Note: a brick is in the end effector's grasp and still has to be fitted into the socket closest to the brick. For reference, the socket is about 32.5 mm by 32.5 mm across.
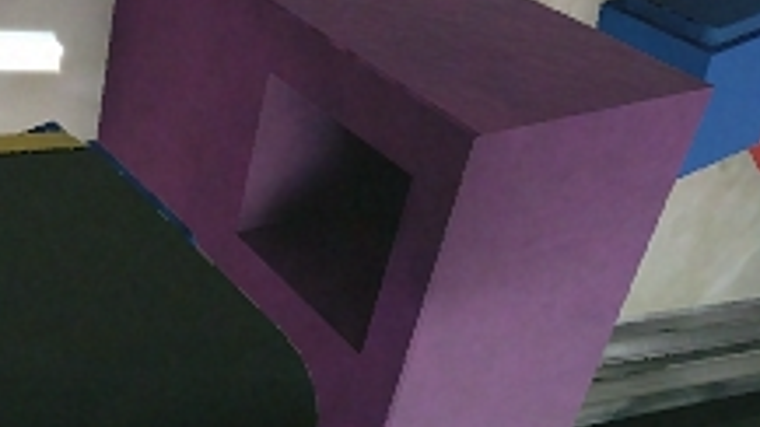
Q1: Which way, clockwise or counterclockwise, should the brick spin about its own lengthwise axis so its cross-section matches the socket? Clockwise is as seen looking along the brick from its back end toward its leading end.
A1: Counterclockwise

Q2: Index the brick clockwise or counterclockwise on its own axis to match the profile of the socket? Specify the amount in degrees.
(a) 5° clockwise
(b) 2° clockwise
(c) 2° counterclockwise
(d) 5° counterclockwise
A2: d

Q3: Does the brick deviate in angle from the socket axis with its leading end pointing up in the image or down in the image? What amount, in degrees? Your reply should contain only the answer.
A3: Up, 10°

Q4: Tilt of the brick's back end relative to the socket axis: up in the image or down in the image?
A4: Down

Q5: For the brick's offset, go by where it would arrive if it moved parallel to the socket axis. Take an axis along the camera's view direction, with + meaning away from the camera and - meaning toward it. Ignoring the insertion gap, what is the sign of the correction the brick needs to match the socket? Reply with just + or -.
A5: -

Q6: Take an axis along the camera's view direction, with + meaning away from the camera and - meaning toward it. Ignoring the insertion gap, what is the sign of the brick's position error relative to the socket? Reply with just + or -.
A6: +

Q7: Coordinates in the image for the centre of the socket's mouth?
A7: (313, 208)

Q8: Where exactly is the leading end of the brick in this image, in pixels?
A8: (134, 247)

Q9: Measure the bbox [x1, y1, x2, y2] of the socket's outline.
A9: [235, 71, 412, 355]

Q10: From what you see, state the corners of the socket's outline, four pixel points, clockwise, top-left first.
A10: (269, 71), (412, 176), (361, 355), (235, 234)

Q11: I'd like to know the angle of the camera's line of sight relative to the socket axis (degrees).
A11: 52°

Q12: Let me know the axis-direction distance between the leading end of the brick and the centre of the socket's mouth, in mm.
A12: 30.2 mm

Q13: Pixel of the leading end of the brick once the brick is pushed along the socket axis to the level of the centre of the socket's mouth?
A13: (294, 211)

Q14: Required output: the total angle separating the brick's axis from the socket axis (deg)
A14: 10°
